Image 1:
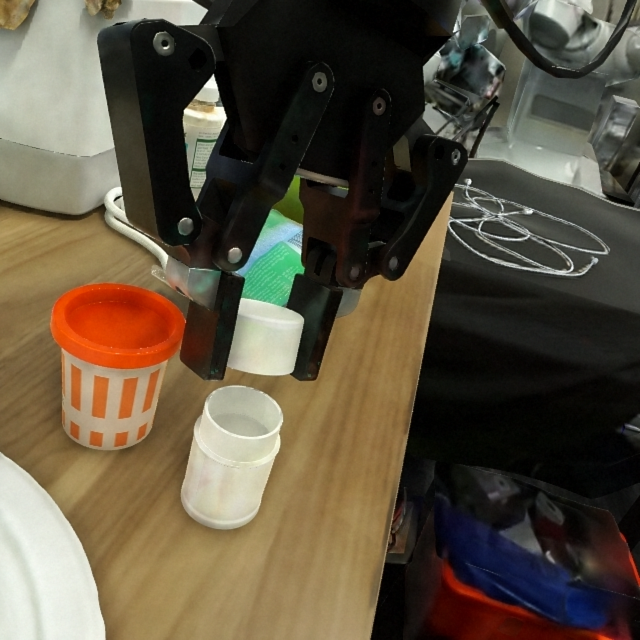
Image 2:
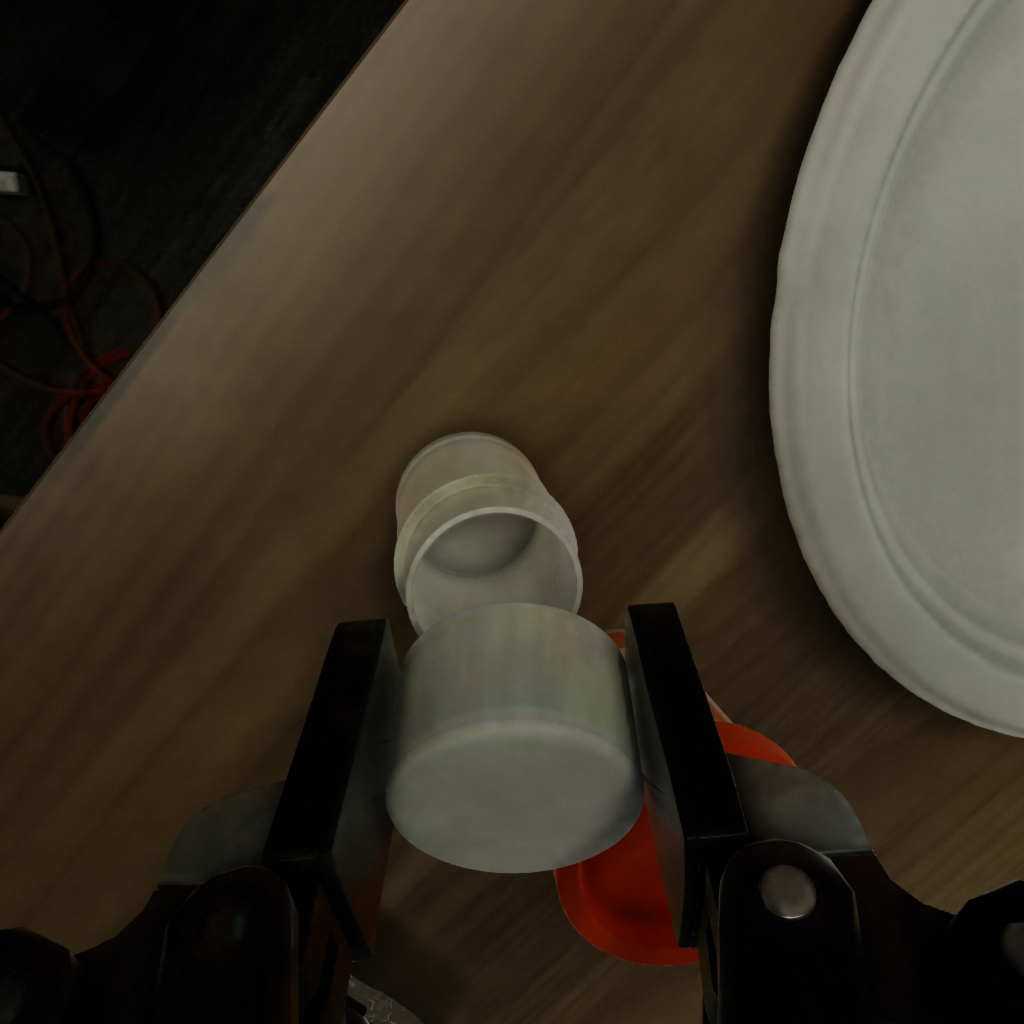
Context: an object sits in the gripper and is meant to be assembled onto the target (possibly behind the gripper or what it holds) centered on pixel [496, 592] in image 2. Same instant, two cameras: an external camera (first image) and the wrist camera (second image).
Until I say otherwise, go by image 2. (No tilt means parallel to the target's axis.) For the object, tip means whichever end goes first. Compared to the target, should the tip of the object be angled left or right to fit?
Left.
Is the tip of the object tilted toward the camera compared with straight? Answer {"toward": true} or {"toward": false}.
{"toward": true}
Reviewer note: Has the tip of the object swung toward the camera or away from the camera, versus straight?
The tip has swung 16° toward the camera.
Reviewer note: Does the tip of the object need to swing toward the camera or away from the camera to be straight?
The tip needs to swing 16° away from the camera.
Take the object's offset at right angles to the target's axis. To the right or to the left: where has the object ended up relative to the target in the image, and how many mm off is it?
To the left, 2 mm
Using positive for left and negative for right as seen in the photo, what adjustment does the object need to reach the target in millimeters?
-2 mm
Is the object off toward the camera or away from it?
away
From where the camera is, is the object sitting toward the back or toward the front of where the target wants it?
back
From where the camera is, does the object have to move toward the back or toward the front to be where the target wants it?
front
